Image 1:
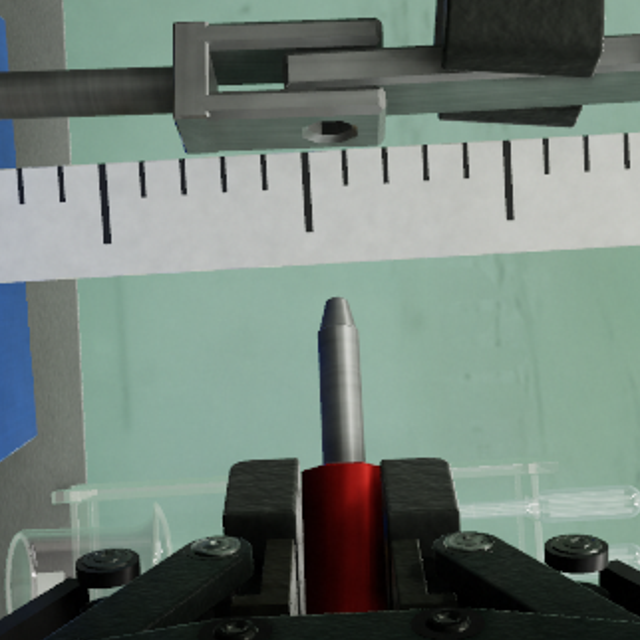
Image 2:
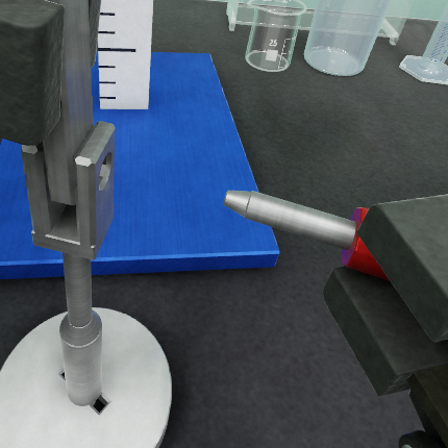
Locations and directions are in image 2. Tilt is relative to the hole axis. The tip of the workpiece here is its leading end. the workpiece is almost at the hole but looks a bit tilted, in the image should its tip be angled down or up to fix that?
its tip should be angled down.

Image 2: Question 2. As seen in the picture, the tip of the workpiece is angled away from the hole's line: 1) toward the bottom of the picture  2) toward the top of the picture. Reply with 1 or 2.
2

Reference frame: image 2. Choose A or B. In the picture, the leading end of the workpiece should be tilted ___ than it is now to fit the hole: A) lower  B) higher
A

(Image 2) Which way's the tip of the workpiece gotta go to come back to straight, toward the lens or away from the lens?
Toward

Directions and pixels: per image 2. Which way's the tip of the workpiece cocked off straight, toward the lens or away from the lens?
Away

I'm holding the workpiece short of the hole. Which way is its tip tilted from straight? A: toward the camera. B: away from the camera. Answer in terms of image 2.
B
